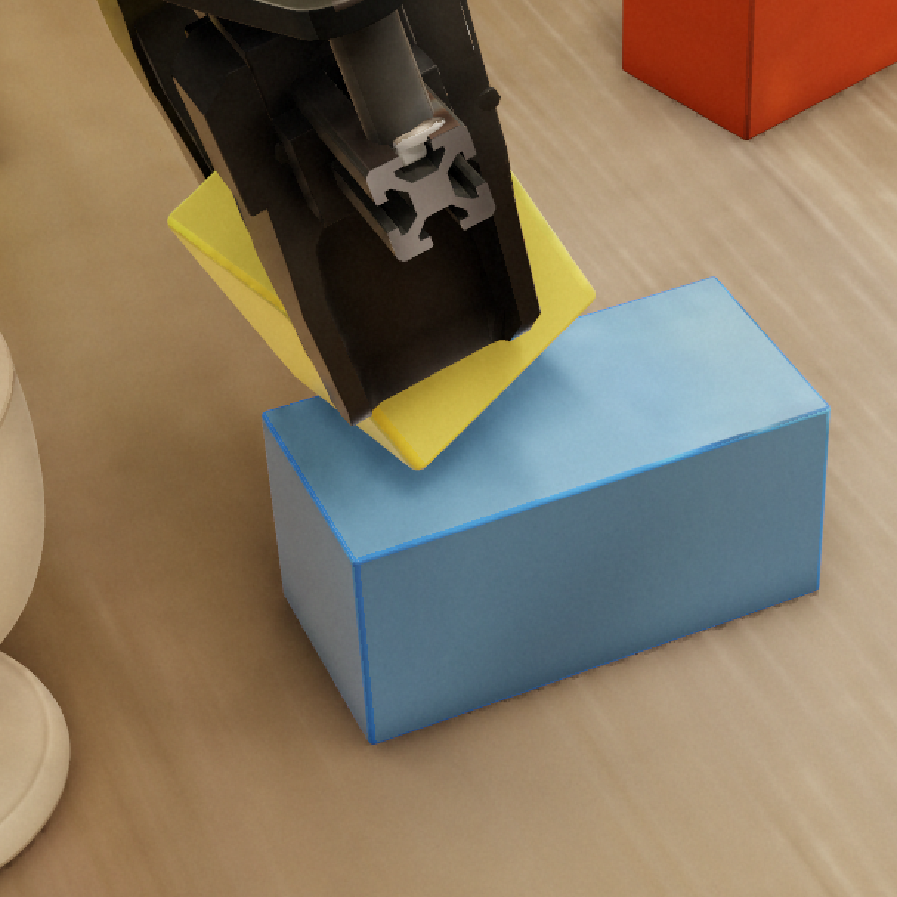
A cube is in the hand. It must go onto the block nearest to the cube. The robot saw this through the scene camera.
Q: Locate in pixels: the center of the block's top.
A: (545, 409)

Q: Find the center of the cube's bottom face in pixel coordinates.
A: (443, 337)

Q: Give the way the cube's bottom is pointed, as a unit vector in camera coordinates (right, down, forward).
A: [0.46, 0.58, 0.67]

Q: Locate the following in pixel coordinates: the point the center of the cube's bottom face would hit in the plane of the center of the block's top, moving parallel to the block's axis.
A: (446, 398)

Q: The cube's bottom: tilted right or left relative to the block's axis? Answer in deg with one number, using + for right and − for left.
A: 26

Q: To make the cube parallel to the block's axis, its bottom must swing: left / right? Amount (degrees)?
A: 26° left

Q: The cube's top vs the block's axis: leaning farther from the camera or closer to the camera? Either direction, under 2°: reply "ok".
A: Closer

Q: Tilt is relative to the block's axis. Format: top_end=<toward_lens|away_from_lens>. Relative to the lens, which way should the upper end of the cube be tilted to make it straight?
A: top_end=away_from_lens

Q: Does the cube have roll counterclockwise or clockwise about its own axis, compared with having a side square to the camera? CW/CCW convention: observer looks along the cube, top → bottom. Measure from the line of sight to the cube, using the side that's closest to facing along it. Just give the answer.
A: Counterclockwise

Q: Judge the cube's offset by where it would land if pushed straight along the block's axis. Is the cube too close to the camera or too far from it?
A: Too far

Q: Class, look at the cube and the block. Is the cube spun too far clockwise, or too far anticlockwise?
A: anticlockwise

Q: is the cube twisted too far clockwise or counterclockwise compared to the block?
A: counterclockwise
